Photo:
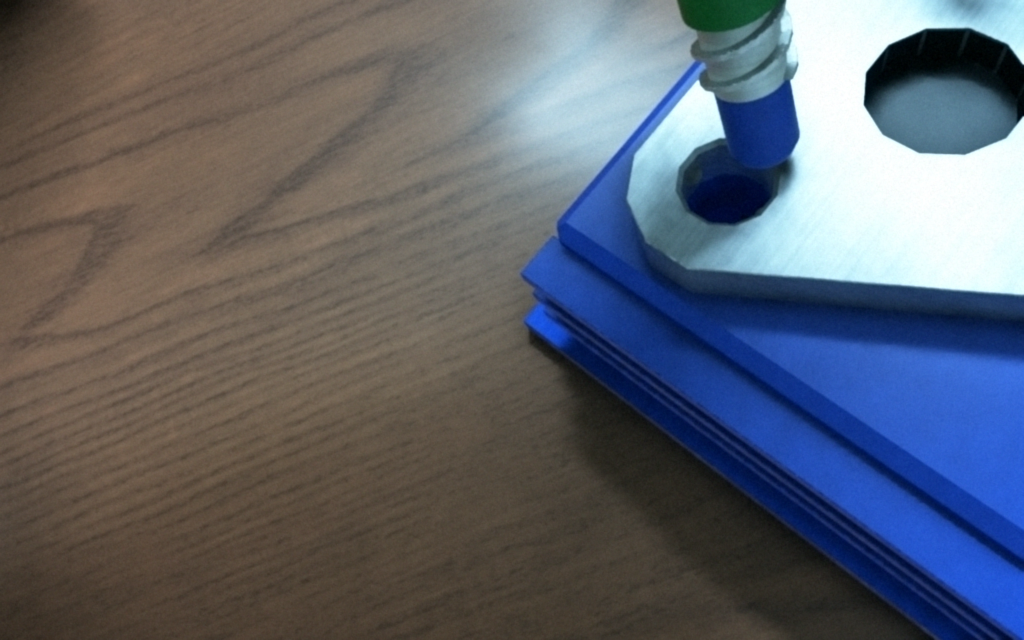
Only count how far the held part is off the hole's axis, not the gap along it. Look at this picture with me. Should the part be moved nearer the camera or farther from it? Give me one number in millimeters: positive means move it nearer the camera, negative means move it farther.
+5 mm
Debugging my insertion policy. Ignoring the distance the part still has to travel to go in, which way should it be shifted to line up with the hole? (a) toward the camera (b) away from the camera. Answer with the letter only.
a
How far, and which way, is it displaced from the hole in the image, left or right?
9 mm right
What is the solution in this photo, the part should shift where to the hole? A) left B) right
A
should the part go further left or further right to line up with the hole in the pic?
further left
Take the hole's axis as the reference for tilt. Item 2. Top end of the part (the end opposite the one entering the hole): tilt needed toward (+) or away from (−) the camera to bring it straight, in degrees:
17°
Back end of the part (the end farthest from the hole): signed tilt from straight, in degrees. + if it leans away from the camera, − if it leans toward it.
17°
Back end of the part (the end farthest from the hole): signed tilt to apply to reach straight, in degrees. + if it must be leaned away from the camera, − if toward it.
-17°
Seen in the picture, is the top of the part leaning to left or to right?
left
